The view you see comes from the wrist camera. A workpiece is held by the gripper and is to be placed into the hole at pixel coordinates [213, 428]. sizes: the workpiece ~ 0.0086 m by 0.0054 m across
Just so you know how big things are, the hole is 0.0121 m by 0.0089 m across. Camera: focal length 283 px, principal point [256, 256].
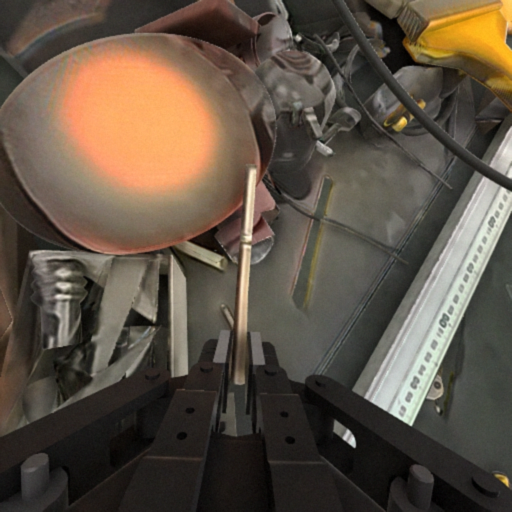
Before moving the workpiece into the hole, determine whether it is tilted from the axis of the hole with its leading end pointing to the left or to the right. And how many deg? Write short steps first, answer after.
Leading end at [237, 382]
50 mm back along its center line: [243, 288]
If it were straight, that would be at [231, 288]
The difference has a component of 11.8 px to the right
At about 1.89 px/mm, that's 11.8 / 1.89 = 6.2 mm
Its tail end leans asin(6.2 / 50) = 7° that way, so its leading end points to the left
Answer: Left, 7°
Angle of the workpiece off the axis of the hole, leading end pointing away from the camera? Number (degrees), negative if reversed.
1
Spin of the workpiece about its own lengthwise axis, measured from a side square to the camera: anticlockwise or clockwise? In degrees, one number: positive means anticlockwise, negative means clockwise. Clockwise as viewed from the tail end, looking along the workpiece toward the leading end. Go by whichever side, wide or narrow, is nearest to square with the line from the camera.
3
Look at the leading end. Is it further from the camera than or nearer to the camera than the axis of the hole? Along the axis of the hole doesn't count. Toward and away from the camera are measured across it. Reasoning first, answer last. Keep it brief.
Leading end at [237, 382], hole at [213, 428]
Gap along the axis ≈ 15.7 mm
Pushed straight in, it lands at [239, 412]
Its miss has a component of 12.3 px further from the camera
Scale that way ≈ 1.13 px/mm
Offset = 12.3 / 1.13 = 10.9 mm
Answer: Further
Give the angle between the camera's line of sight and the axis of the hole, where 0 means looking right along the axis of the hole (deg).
59°
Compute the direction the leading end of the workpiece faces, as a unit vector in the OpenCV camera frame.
[-0.06, 1.00, 0.01]
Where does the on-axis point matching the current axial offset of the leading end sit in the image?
[210, 396]
